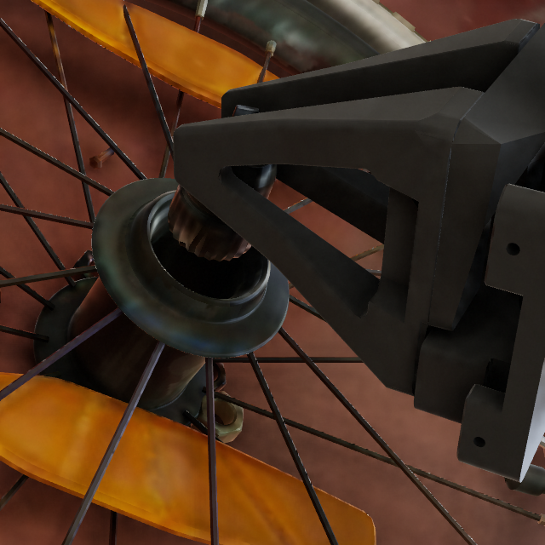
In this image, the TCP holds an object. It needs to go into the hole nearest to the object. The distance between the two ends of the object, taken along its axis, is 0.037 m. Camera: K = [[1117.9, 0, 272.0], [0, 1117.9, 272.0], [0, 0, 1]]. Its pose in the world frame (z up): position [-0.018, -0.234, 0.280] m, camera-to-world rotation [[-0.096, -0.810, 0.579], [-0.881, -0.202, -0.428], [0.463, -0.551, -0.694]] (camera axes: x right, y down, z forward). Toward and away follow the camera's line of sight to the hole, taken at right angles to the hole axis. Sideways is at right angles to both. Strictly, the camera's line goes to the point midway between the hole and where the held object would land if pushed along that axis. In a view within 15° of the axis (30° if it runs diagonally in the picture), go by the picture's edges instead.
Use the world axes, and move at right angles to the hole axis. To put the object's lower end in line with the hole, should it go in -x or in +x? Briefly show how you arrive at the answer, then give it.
Move right ≈ 1.9 mm, along [-0.52, -0.85, 0.00]
Move away from the camera ≈ 2.7 mm, along [0.85, -0.52, 0.00]
x: 1.9 × -0.52 + 2.7 × 0.85 = 1.3 mm
Answer: +x
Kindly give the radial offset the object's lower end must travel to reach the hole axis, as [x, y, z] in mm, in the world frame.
[1.3, -3.0, 0.0]
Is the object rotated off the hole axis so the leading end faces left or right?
Right
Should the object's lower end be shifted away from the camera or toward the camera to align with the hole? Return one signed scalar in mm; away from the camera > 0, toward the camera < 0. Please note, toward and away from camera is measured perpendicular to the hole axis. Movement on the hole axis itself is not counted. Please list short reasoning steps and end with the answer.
Leading end at (208, 233), hole at (208, 244)
Gap along the axis ≈ 6.1 mm
Pushed straight in, it lands at (198, 246)
Its miss has a component of 7.1 px toward the camera
Scale that way ≈ 2.63 px/mm
Offset = 7.1 / 2.63 = 2.7 mm
Answer: 2.7
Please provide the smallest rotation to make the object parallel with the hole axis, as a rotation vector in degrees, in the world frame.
[8, -9, 0]
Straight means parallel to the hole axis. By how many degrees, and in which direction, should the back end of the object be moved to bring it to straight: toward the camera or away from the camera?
4°, toward the camera
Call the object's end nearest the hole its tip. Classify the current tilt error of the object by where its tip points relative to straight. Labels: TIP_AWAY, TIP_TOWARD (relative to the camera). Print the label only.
TIP_TOWARD
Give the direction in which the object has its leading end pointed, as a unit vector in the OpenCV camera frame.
[-0.32, 0.69, 0.65]
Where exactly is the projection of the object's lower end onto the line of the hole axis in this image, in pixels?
(218, 231)
